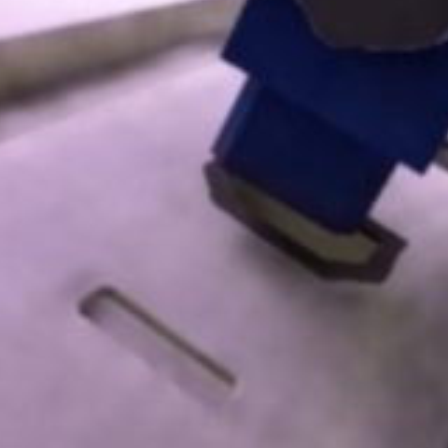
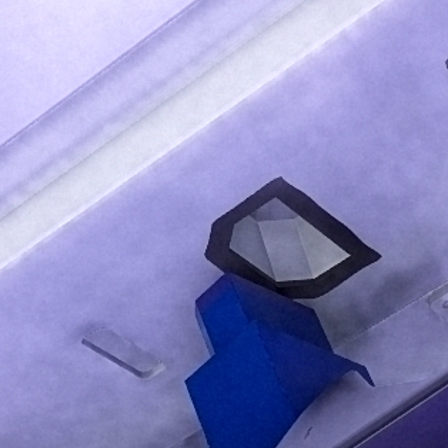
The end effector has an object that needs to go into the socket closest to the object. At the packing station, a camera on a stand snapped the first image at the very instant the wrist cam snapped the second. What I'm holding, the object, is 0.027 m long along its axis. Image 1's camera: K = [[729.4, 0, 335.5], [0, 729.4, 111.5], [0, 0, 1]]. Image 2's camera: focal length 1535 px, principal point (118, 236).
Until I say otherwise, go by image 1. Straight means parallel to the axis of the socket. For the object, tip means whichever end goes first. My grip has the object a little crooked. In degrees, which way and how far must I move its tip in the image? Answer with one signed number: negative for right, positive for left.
-3°

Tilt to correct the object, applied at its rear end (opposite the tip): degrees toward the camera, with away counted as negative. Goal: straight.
4°

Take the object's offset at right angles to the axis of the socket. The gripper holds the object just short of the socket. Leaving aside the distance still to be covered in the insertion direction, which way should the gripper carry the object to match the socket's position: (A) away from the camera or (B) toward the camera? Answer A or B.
A

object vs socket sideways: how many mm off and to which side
3 mm, left

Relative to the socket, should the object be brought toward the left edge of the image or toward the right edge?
It should be brought toward the right edge.
